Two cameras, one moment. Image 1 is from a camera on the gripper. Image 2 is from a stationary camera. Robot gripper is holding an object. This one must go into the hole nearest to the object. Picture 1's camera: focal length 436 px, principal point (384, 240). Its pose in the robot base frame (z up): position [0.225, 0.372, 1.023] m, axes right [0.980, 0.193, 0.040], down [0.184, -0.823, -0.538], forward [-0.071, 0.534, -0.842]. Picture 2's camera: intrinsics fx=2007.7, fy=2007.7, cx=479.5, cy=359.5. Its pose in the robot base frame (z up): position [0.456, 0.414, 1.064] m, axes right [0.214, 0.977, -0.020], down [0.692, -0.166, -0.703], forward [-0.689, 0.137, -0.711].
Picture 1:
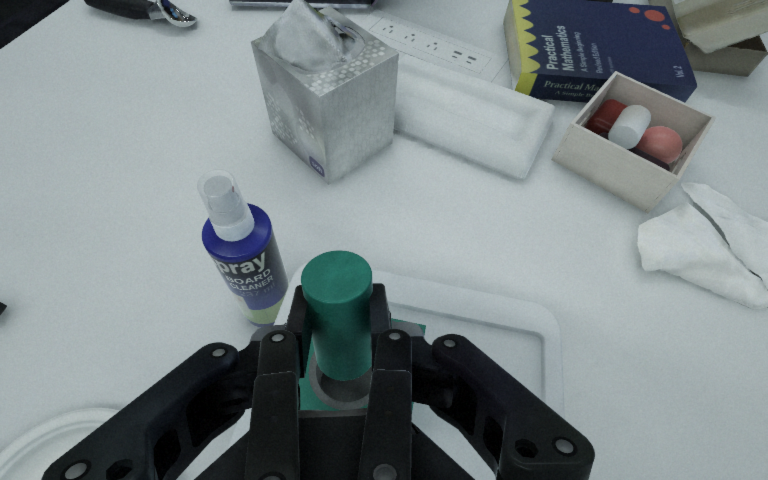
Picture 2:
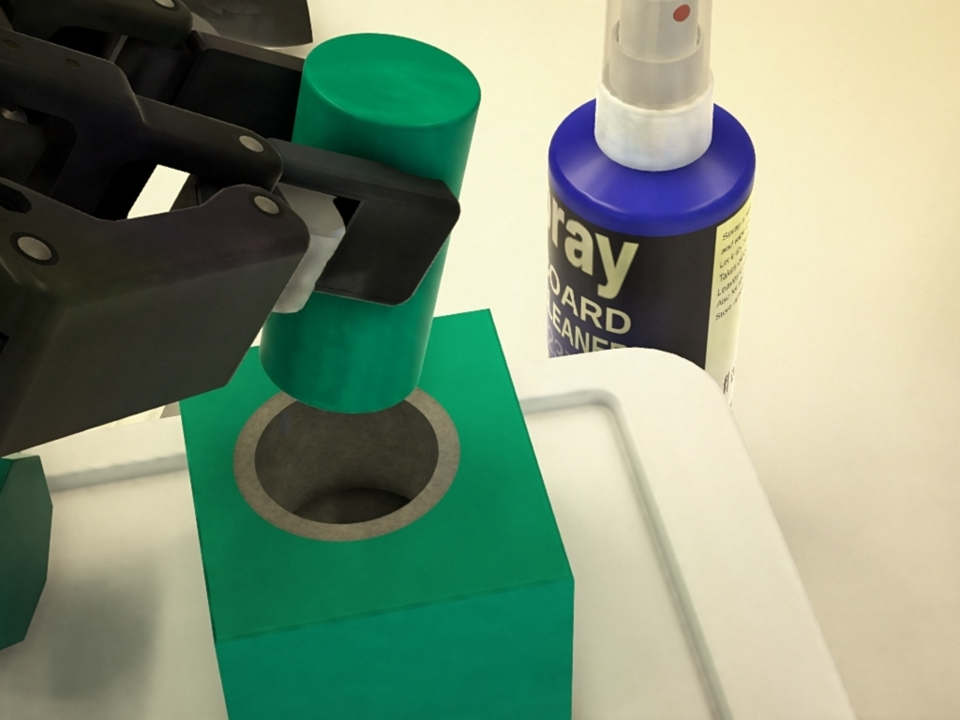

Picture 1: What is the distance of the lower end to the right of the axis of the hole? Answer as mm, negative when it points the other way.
-0.3
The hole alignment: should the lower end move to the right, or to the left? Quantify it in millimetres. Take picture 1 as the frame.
right, 0.3 mm
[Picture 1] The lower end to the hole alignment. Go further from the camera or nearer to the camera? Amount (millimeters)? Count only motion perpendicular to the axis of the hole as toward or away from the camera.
nearer, 0.6 mm
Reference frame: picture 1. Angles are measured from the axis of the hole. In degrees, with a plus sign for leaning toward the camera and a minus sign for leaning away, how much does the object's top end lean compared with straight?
-14°
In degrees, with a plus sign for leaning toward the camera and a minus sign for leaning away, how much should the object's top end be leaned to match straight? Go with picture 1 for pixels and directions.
+14°
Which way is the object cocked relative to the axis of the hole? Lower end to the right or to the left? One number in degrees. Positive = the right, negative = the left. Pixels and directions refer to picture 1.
0
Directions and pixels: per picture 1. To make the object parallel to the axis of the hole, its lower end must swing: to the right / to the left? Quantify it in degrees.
0°
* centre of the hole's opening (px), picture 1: (347, 369)
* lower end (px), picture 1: (345, 354)
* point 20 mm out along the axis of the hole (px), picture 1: (346, 357)
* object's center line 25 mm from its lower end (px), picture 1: (342, 325)
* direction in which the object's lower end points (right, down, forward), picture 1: [0.00, 0.73, 0.69]
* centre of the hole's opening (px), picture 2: (346, 453)
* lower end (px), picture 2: (339, 362)
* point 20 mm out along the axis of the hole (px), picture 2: (339, 379)
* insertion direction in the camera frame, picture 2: [0.02, 0.70, 0.71]
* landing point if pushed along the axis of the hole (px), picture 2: (348, 451)
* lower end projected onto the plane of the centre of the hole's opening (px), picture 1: (347, 368)
